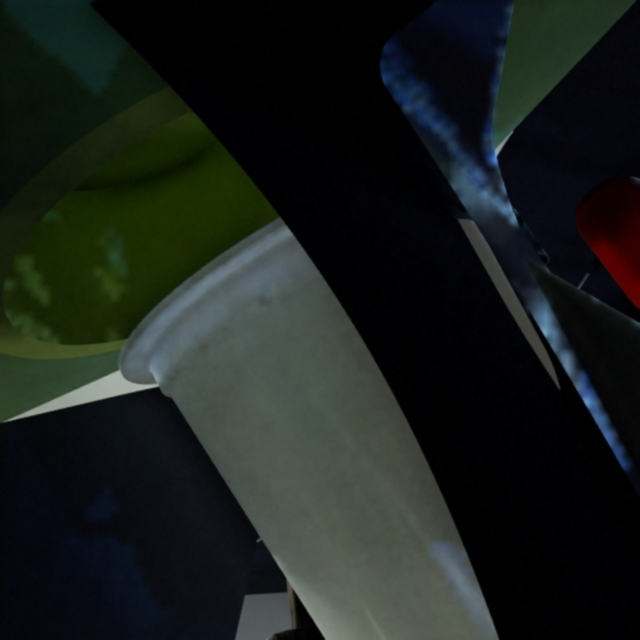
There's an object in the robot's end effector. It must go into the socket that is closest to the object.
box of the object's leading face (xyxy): [118, 152, 479, 379]

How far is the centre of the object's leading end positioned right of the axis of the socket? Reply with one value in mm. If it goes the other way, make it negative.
4.9

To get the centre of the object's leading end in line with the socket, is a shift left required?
yes
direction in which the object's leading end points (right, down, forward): [-0.49, -0.85, 0.16]

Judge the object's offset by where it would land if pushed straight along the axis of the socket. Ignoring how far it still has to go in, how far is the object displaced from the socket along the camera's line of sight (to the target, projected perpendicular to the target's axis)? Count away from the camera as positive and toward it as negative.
+6.1 mm

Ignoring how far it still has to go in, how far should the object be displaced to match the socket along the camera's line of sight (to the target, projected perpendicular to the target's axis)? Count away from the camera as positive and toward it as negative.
-6.1 mm
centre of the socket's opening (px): [235, 235]
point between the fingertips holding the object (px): [356, 334]
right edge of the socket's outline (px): [417, 130]

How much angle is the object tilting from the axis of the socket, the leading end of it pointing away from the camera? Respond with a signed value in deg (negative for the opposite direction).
0
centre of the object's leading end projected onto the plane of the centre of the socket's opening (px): [277, 231]
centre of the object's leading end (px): [307, 283]
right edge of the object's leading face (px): [474, 187]
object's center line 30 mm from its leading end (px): [428, 490]
